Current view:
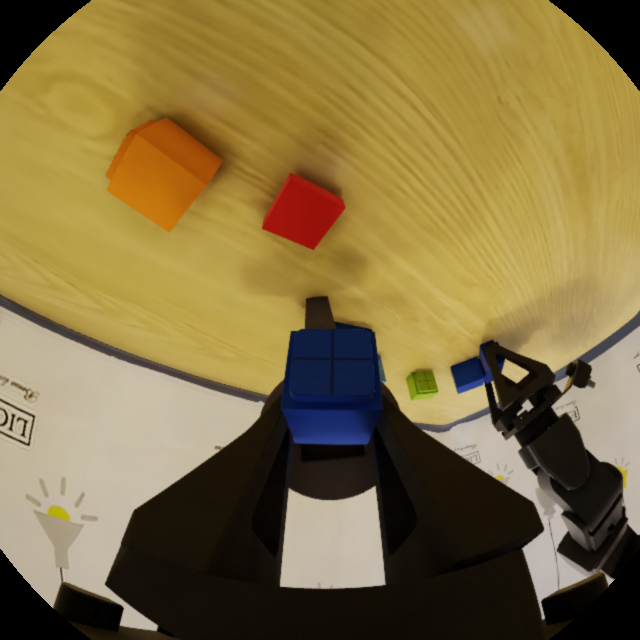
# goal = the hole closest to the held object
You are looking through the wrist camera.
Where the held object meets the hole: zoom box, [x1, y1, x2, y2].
[280, 330, 450, 500]
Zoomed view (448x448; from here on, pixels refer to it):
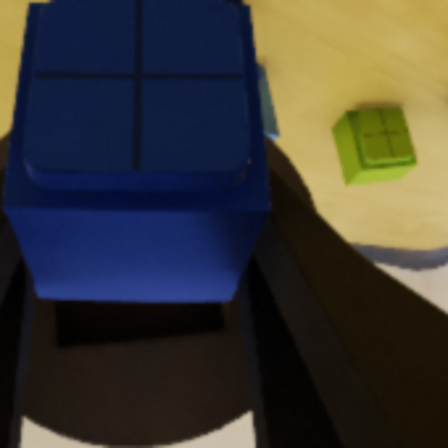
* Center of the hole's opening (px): [133, 255]
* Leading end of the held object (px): [136, 215]
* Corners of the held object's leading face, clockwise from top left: [52, 134], [223, 136], [231, 301], [37, 298]
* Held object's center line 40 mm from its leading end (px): [138, 90]
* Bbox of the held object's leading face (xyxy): [37, 134, 231, 301]
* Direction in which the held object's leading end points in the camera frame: [0.03, 0.68, 0.74]
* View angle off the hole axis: 15°
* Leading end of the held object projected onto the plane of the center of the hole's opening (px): [138, 255]
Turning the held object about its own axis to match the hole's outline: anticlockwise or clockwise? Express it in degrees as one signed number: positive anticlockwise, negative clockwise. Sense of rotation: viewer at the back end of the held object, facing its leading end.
7
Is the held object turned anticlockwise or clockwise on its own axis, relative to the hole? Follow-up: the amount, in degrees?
Clockwise, 7°
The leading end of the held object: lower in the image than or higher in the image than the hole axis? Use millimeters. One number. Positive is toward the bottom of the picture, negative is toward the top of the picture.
0.1
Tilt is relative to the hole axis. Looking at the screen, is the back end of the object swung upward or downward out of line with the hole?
upward
